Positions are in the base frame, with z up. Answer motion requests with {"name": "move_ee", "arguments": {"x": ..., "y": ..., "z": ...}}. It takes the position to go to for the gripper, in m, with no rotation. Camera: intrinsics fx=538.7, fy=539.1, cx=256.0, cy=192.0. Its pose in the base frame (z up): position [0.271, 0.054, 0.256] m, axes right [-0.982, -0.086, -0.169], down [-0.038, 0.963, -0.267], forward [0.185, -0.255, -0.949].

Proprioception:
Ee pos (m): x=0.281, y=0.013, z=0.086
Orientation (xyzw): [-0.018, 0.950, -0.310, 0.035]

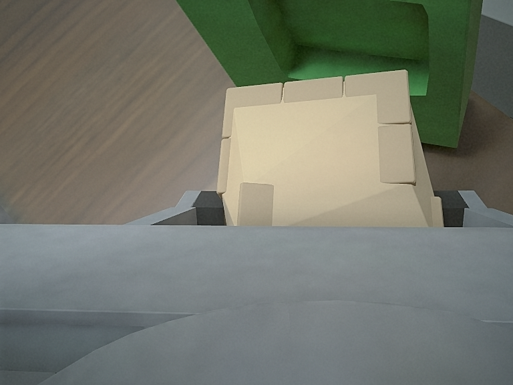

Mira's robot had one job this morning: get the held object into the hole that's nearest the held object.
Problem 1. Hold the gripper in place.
{"name": "move_ee", "arguments": {"x": 0.281, "y": 0.013, "z": 0.086}}
